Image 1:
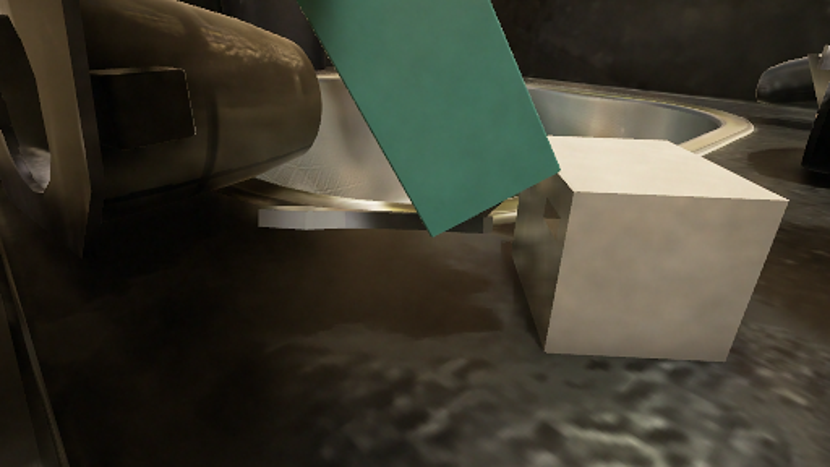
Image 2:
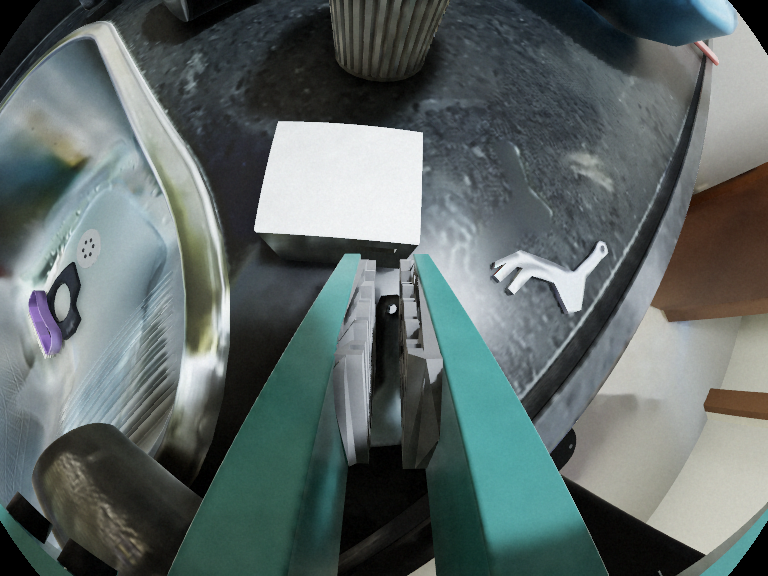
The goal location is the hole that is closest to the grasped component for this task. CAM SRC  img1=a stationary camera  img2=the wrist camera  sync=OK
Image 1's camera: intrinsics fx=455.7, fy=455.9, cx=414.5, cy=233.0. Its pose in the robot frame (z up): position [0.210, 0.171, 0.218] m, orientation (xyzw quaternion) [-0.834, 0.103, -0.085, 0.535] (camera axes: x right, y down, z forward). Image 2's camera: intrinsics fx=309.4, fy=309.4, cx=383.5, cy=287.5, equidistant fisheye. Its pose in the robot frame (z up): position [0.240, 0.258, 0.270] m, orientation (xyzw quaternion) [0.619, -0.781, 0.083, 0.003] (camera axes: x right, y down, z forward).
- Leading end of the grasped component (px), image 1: (491, 223)
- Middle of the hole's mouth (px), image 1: (551, 217)
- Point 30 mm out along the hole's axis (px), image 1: (403, 211)
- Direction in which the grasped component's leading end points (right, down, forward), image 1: [1.00, 0.04, -0.02]
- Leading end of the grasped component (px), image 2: (393, 294)
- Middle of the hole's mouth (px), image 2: (375, 249)
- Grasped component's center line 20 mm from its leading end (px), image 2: (388, 365)
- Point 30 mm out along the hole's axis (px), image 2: (368, 354)
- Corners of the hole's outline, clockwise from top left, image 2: (356, 245), (396, 249), (394, 253), (356, 250)
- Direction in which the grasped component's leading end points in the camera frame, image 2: [0.07, -0.99, 0.13]
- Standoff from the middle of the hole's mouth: 12.7 mm
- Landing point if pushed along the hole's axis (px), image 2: (396, 251)
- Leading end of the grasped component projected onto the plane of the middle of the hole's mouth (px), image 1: (558, 226)
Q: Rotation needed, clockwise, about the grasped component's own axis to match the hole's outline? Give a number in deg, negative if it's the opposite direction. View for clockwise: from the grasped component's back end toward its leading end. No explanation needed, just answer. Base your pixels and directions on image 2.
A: 19.2
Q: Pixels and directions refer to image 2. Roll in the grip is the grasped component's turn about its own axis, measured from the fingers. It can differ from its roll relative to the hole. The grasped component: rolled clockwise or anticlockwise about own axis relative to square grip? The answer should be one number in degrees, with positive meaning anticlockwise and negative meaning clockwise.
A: 12.7
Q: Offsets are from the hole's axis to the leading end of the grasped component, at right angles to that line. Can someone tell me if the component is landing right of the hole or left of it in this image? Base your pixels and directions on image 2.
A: It's landing right of it.
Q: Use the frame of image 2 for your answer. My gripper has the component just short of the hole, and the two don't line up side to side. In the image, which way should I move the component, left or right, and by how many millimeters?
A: Left, 5.8 mm
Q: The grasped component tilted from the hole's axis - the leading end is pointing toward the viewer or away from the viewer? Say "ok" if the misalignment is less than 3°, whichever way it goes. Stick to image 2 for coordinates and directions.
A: ok
